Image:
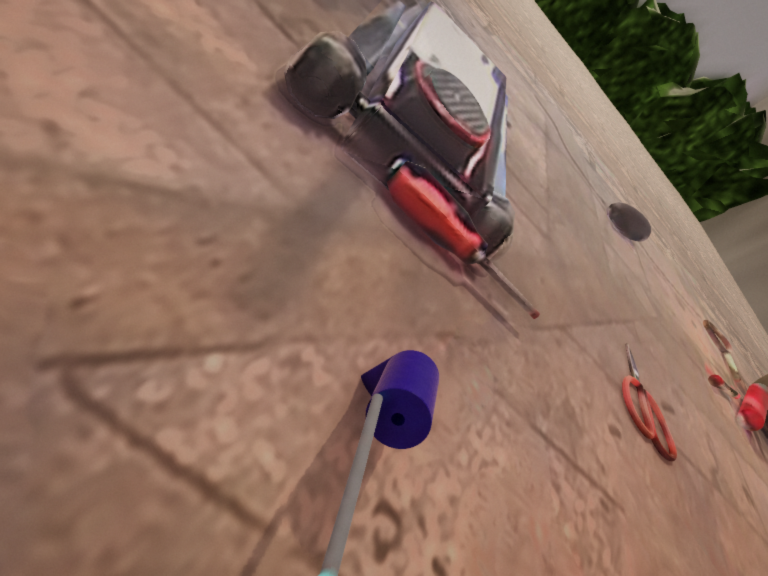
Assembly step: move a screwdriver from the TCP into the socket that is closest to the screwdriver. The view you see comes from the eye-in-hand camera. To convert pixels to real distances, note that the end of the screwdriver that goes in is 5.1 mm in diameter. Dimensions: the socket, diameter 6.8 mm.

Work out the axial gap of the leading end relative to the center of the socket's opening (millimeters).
2.8

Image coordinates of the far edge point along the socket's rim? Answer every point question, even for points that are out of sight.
(395, 425)

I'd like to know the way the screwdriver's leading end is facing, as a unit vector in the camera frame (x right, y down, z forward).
[0.14, -0.31, 0.94]

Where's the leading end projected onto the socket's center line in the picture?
(397, 422)

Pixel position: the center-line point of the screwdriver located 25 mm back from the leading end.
(368, 429)

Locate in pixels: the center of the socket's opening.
(397, 419)

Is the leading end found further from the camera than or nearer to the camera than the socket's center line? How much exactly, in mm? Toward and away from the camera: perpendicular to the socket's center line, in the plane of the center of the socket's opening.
8.3 mm nearer

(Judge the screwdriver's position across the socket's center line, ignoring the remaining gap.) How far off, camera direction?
8.3 mm too close to the camera.

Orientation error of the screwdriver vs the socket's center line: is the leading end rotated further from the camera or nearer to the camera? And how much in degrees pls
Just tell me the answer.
4° nearer

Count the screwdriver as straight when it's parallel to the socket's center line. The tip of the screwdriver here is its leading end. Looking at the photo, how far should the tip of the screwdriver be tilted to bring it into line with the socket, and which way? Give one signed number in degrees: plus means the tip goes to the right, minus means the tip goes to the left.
5°

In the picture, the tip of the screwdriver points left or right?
left

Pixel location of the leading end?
(377, 398)

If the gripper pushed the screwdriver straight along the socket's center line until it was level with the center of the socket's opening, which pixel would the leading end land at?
(378, 395)

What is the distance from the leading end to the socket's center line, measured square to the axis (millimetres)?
15.4
